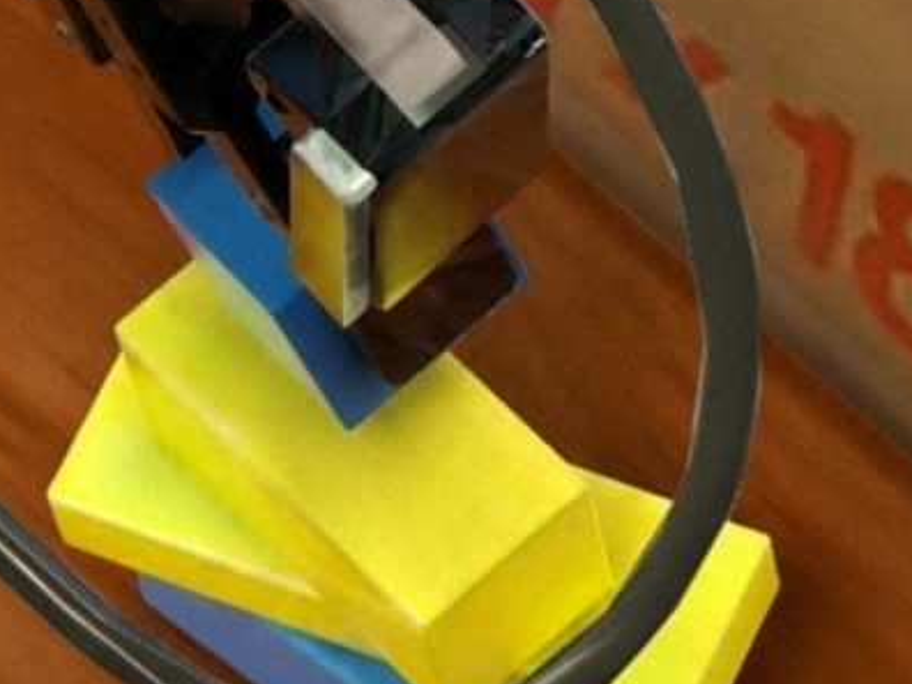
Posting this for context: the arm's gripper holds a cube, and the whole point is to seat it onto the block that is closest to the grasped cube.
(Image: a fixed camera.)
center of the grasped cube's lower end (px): x=377, y=292
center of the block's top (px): x=348, y=403
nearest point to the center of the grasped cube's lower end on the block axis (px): x=336, y=360
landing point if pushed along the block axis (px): x=388, y=336
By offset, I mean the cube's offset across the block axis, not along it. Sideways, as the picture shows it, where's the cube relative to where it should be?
Too far right
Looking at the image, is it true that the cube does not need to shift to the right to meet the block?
Yes
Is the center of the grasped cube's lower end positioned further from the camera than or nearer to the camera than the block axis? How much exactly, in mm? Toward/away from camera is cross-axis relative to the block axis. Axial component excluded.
further, 8 mm
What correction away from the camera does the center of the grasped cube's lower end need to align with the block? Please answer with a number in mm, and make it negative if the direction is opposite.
-8
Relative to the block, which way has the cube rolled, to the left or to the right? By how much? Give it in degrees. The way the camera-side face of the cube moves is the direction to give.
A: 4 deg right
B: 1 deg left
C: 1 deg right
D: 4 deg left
D
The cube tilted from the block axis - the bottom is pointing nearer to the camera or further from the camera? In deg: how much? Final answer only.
nearer, 7 deg
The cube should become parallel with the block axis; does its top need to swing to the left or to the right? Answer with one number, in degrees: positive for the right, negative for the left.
10
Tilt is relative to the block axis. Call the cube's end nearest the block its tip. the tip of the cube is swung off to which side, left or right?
right
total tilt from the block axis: 13 deg
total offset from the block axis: 11 mm
